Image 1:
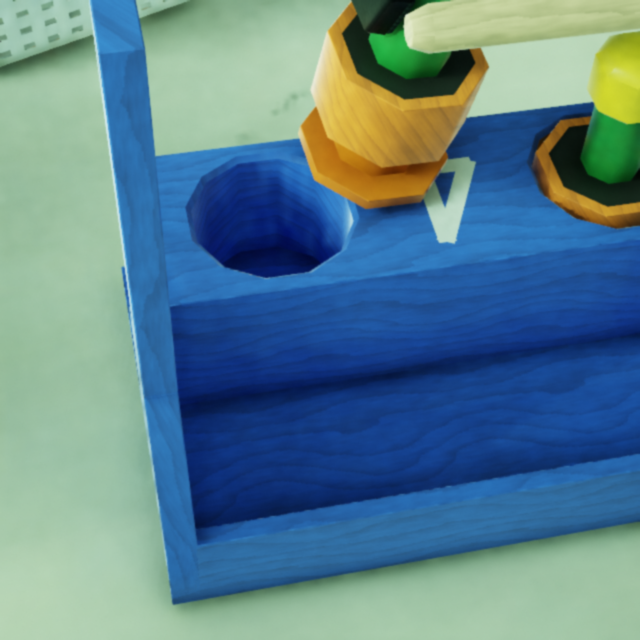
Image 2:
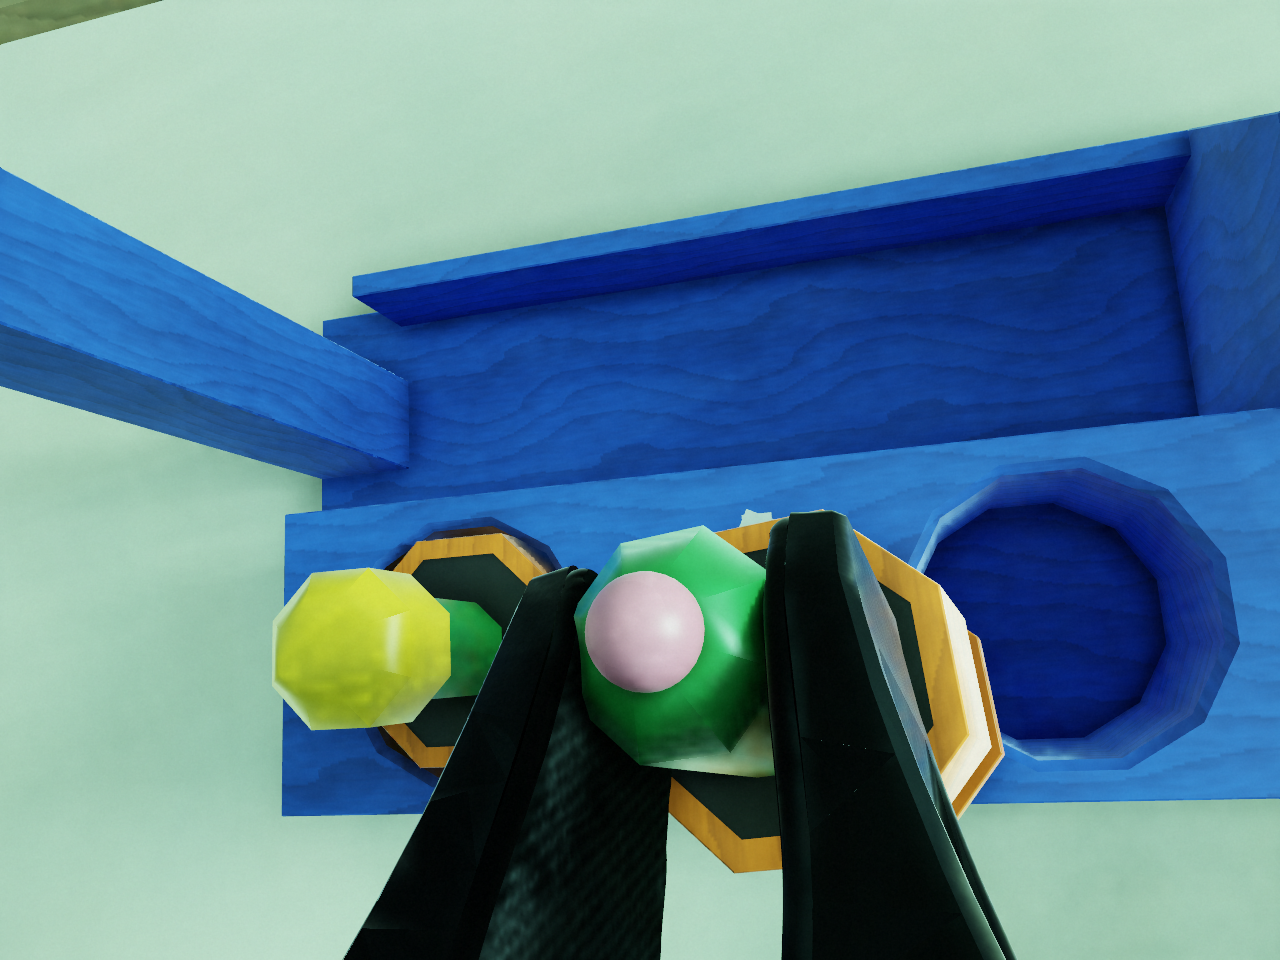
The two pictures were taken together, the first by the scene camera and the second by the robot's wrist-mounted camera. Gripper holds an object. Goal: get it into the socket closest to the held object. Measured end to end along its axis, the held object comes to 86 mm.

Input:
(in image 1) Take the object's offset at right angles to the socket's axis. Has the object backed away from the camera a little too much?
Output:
Yes
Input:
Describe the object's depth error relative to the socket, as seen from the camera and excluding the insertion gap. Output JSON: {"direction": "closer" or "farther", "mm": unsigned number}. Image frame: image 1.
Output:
{"direction": "farther", "mm": 21}
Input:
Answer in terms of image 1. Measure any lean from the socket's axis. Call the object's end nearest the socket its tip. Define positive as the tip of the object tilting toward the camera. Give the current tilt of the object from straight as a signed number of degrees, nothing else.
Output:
-6
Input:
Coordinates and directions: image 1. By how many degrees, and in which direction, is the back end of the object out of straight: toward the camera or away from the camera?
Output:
6°, toward the camera
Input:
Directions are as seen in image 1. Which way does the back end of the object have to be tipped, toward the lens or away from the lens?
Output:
Away from the lens
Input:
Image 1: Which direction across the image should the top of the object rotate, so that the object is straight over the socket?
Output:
Left
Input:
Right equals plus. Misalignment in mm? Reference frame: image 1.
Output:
27 mm
